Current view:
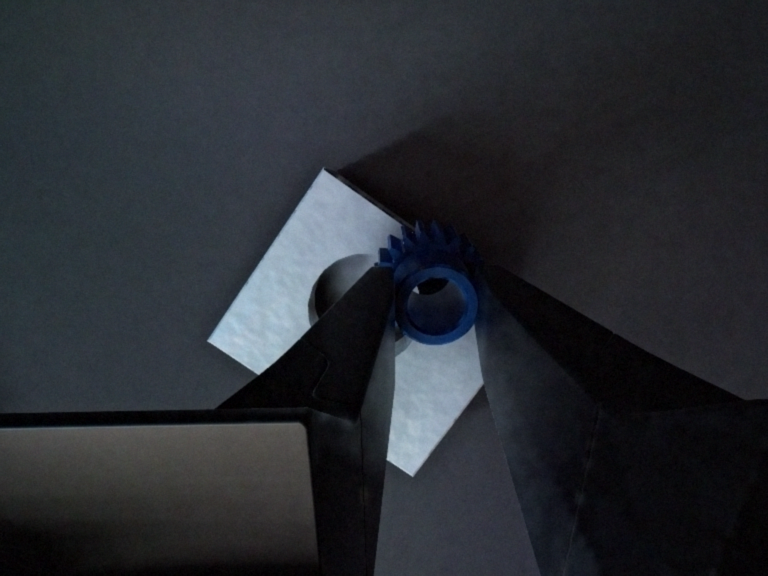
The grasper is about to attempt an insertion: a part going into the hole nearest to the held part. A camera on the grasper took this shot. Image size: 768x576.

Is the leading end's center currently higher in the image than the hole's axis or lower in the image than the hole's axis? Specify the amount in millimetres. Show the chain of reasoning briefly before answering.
Leading end at (426, 271), hole at (365, 310)
Gap along the axis ≈ 3.6 mm
Pushed straight in, it lands at (425, 269)
Its miss has a component of 41.3 px toward the top of the picture
Scale that way ≈ 4.55 px/mm
Offset = 41.3 / 4.55 = 9.1 mm
So: higher, 9.1 mm
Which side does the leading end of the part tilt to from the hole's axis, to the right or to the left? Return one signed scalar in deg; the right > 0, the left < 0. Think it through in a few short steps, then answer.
Leading end at (426, 271)
20 mm back along its center line: (435, 306)
If it were straight, that would be at (434, 286)
The difference has a component of 1.8 px to the right
At about 5.63 px/mm, that's 1.8 / 5.63 = 0.3 mm
Its tail end leans asin(0.3 / 20) = 1° that way, so its leading end points to the left
So: -1
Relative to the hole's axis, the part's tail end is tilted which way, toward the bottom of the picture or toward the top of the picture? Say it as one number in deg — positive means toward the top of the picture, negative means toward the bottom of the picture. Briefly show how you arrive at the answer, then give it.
Leading end at (426, 271)
20 mm back along its center line: (435, 306)
If it were straight, that would be at (434, 286)
The difference has a component of 19.5 px toward the bottom of the picture
At about 5.55 px/mm, that's 19.5 / 5.55 = 3.5 mm
Its tail end leans asin(3.5 / 20) = 10° that way, so its leading end points toward the top of the picture
So: -10
